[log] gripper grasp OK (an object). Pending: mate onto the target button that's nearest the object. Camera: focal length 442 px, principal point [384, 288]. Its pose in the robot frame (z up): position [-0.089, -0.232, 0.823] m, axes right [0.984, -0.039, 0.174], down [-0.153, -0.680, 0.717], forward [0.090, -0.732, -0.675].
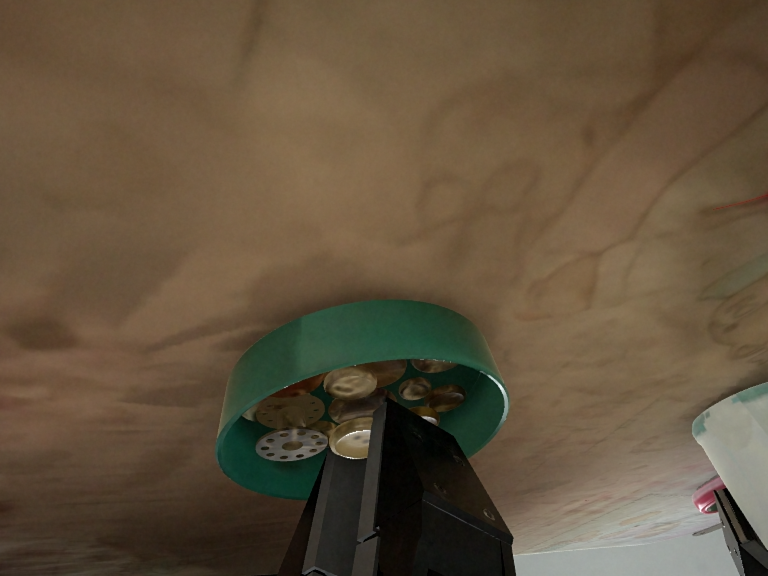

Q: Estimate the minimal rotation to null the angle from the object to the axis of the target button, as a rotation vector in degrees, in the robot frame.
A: [4, 4, 0]
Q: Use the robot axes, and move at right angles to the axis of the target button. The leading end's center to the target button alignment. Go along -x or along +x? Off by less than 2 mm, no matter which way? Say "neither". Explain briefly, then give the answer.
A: Move right ≈ 1.4 mm, along [1.00, 0.00, 0.00]
Move farther from the camera ≈ 5.7 mm, along [0.00, -1.00, 0.00]
x: 1.4 × 1.0 + 5.7 × 0.0 = 1.4 mm
Answer: neither
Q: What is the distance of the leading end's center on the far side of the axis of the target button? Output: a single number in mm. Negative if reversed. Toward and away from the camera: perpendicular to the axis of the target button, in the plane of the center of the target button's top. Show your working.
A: Leading end at [362, 432], target button at [363, 410]
Gap along the axis ≈ 9.9 mm
Pushed straight on, it lands at [357, 402]
Its miss has a component of 8.7 px closer to the camera
Scale that way ≈ 1.52 px/mm
Offset = 8.7 / 1.52 = 5.7 mm
Answer: -5.7
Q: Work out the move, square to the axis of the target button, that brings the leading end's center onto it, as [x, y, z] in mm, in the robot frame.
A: [1.4, -5.7, 0.0]
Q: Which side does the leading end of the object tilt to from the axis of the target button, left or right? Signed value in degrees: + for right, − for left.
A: 4
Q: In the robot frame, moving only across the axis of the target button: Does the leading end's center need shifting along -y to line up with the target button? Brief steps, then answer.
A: Move right ≈ 1.4 mm, along [1.00, 0.00, 0.00]
Move farther from the camera ≈ 5.7 mm, along [0.00, -1.00, 0.00]
y: 1.4 × 0.0 + 5.7 × -1.0 = -5.7 mm
Answer: yes
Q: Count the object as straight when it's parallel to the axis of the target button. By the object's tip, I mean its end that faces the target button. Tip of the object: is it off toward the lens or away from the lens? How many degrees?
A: Away from the lens, 4°
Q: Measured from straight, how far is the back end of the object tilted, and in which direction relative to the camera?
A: 4°, toward the camera
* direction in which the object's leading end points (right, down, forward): [-0.09, -0.68, 0.73]
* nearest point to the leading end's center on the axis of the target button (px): [367, 439]
